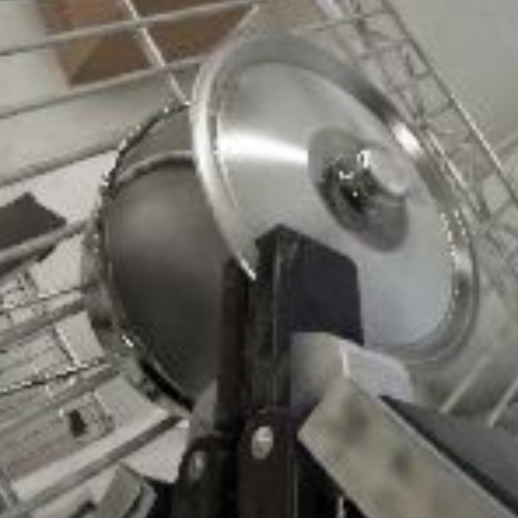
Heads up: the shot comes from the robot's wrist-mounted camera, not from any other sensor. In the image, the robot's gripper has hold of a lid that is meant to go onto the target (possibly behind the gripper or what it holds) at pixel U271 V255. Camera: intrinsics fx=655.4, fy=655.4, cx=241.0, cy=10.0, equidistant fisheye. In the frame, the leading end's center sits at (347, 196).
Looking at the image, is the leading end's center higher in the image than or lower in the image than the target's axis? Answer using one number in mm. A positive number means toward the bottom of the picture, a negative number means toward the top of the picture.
-3.1

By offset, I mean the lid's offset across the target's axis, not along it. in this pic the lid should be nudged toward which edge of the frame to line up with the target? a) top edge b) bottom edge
b

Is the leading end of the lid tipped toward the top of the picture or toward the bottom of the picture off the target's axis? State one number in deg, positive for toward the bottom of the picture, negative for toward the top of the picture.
2

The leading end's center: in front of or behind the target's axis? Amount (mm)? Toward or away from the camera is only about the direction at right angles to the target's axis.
5.5 mm behind

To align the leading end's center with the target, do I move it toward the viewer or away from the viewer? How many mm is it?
5.5 mm toward

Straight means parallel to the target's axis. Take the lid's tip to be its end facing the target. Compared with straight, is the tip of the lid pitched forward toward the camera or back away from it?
The tip is pitched forward toward the camera.

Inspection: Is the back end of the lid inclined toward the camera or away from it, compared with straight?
The back end is inclined 10° away from the camera.
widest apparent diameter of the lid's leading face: 343 px
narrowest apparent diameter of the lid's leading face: 188 px
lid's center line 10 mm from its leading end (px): (377, 175)
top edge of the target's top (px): (182, 99)
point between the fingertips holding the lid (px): (290, 260)
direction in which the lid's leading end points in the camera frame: [-0.62, 0.63, 0.47]
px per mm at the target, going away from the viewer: 2.8
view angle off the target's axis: 41 deg
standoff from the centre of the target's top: 29.1 mm
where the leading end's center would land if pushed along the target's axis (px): (278, 238)
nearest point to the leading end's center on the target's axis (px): (340, 215)
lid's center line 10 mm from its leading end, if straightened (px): (374, 179)
